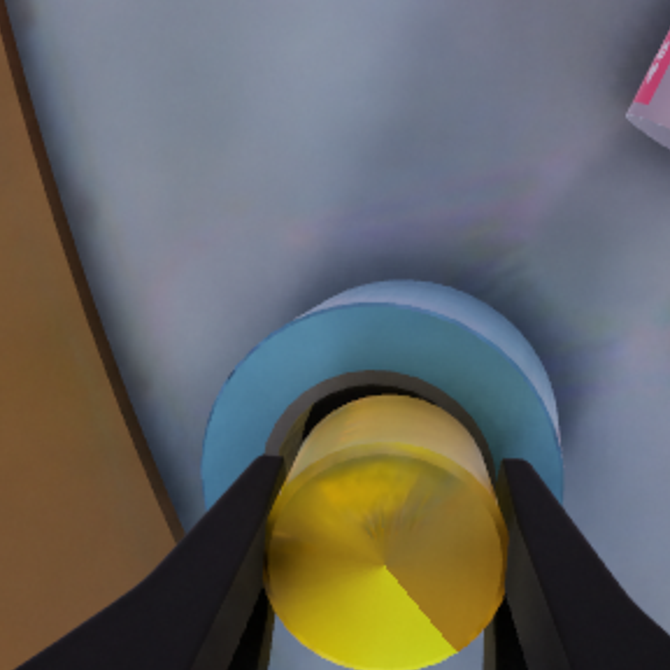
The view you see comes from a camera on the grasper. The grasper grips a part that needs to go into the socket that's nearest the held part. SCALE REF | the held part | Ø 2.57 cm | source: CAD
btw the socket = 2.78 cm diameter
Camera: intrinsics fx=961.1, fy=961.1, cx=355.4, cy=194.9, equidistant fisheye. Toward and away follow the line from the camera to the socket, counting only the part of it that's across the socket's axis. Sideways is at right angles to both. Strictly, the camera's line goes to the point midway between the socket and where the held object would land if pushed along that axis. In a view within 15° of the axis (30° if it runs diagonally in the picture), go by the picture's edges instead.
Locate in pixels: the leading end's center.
(389, 490)
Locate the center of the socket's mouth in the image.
(376, 486)
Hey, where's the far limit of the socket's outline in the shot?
(335, 570)
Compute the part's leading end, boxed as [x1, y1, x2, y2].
[291, 394, 487, 581]
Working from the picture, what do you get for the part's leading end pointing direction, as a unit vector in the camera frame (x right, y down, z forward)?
[0.05, 0.04, 1.00]
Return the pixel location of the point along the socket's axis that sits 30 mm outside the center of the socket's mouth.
(331, 573)
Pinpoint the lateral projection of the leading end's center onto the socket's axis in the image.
(374, 491)
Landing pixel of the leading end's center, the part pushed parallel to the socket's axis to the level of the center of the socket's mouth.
(391, 485)
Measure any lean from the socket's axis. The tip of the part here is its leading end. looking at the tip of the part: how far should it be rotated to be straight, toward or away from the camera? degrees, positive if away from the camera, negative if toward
-6°
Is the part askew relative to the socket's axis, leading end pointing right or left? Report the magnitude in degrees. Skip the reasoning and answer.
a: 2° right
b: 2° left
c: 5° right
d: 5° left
d
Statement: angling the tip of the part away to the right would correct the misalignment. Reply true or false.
true
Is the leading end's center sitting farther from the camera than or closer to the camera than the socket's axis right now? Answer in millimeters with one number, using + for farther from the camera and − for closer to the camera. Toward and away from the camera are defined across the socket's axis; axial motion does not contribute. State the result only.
-1.0
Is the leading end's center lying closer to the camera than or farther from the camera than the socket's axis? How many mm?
1.0 mm closer
